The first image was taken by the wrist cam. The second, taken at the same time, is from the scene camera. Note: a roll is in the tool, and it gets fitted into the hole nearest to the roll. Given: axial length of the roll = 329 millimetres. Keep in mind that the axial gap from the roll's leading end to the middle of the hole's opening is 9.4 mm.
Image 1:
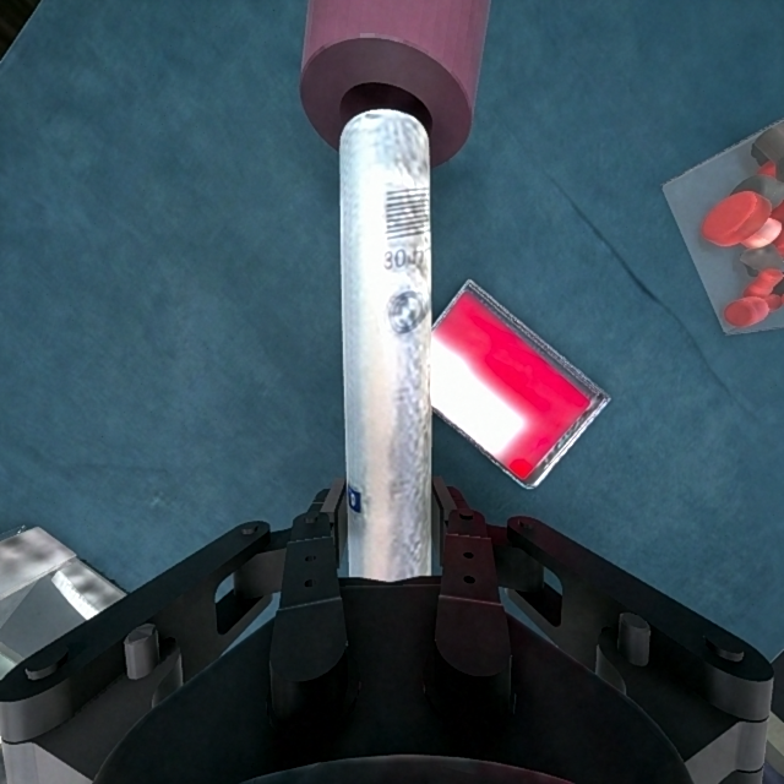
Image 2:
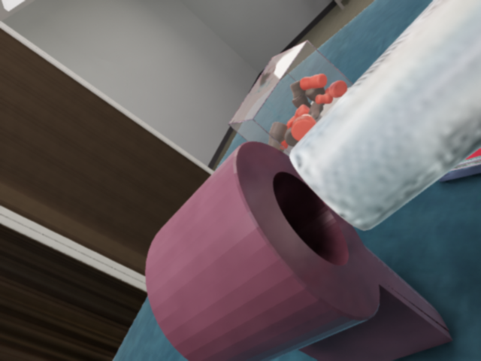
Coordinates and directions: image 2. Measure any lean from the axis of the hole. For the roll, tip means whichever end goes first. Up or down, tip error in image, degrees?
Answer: Down 5°

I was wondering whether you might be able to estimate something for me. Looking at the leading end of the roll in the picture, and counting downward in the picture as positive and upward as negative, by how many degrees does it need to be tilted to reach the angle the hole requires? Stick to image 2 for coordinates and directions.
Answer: -5°

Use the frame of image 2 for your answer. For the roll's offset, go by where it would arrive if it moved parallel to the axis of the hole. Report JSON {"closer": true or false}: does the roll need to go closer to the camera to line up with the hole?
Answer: {"closer": false}

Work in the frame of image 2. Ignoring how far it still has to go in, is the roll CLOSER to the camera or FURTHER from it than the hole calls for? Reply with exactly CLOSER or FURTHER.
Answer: CLOSER

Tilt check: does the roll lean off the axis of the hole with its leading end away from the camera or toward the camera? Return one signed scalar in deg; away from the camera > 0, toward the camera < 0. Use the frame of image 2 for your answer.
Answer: -7
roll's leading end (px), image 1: (384, 140)
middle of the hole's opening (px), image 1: (386, 122)
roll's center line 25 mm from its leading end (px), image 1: (385, 206)
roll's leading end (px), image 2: (325, 190)
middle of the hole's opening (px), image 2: (311, 213)
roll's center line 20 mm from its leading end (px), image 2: (374, 145)
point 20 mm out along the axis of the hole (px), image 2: (360, 178)
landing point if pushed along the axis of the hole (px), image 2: (303, 207)
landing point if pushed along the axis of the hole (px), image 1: (387, 115)
